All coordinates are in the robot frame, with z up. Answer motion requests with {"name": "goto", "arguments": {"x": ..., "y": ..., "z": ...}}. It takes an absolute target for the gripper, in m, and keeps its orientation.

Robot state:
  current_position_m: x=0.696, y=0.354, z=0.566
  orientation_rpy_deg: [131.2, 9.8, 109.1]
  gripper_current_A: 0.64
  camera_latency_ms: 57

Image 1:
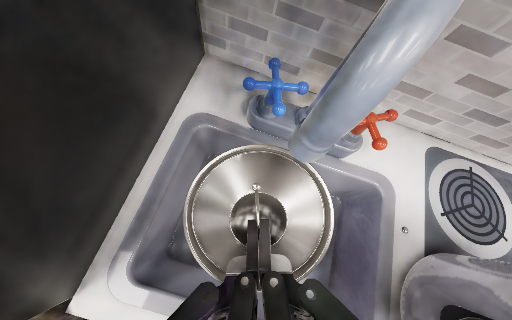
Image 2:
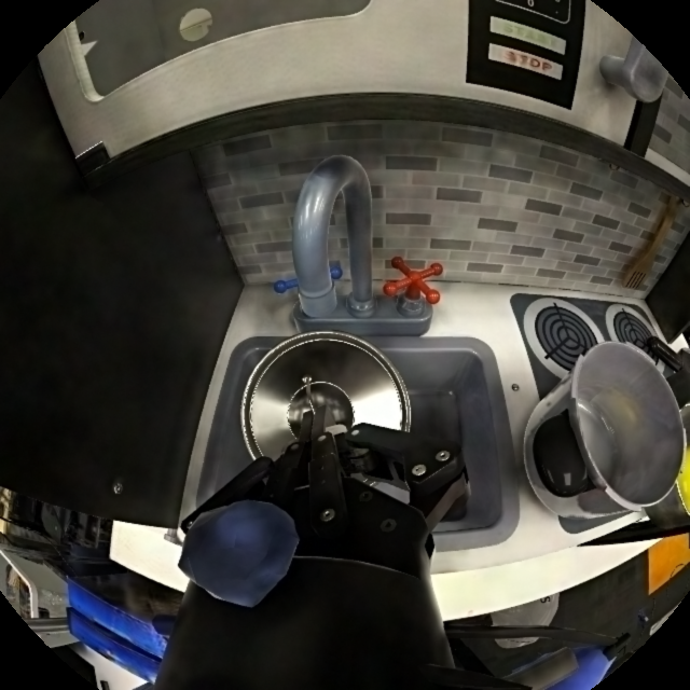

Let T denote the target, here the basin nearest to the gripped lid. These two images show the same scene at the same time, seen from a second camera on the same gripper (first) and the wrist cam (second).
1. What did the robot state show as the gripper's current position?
x=0.696, y=0.354, z=0.566
